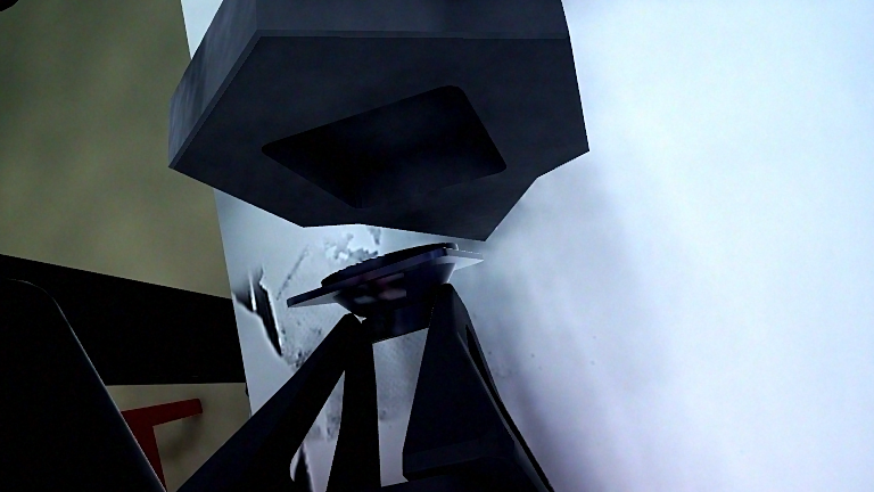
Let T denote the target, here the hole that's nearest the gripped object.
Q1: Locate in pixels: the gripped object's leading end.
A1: (389, 261)
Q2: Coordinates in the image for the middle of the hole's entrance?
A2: (396, 160)
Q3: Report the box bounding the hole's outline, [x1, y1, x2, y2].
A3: [254, 81, 509, 210]
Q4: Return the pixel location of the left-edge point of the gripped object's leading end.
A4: (320, 280)
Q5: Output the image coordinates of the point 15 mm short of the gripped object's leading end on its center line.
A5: (401, 304)
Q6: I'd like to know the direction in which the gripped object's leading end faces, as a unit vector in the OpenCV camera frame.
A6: [-0.28, -0.95, 0.14]
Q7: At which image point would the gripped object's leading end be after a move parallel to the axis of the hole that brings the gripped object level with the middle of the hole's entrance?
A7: (383, 207)
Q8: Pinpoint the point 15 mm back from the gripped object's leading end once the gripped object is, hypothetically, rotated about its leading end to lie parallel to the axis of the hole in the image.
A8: (394, 305)
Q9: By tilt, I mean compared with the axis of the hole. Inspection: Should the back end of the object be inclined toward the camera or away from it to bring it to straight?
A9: The back end should be inclined 7° toward the camera.
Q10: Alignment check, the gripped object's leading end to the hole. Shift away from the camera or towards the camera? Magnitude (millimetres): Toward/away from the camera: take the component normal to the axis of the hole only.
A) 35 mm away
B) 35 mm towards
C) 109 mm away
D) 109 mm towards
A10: B
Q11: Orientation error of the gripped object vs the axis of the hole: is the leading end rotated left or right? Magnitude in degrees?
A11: 9° left
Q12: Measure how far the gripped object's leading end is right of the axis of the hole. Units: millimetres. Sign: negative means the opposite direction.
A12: -6
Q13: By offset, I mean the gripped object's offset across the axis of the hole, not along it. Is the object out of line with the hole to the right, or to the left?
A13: left
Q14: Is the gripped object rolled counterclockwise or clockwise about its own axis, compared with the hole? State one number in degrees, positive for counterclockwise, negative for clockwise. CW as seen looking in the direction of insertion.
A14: 0
